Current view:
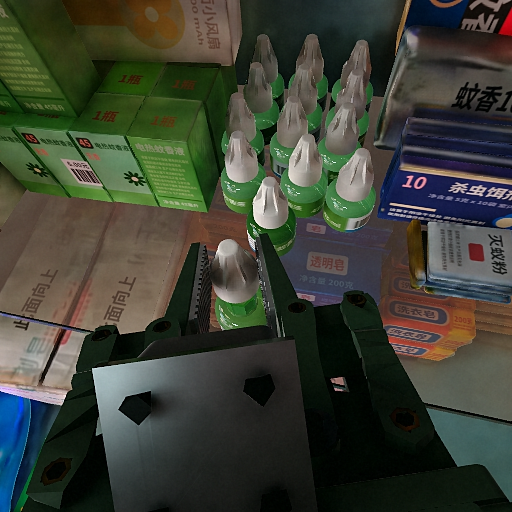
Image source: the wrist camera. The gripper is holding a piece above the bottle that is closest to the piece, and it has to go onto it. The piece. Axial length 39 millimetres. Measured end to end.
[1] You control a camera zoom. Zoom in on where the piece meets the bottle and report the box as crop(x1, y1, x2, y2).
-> crop(190, 240, 300, 350)
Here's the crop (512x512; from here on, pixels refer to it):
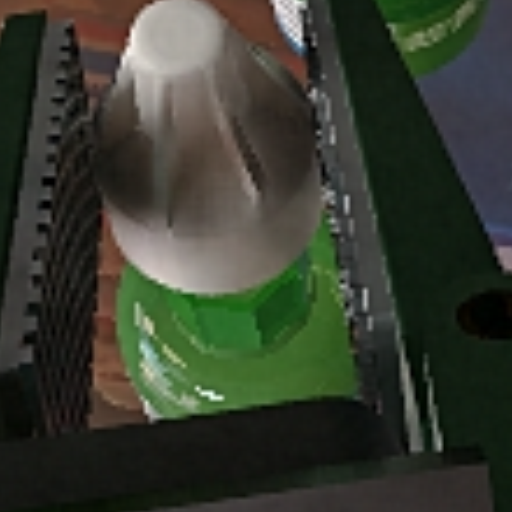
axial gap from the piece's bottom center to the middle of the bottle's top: 26.9 mm
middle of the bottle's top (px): (228, 240)
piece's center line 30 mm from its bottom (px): (187, 75)

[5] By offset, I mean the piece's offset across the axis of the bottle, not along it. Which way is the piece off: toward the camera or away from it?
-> Toward the camera, 5.1 mm.

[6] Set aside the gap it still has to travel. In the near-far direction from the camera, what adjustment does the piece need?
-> Move it farther from the camera.
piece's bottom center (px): (216, 191)
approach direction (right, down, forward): [0.06, 0.48, 0.88]
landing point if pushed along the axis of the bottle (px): (238, 272)
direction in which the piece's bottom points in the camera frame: [0.05, 0.47, 0.88]
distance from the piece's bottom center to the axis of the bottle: 5.1 mm
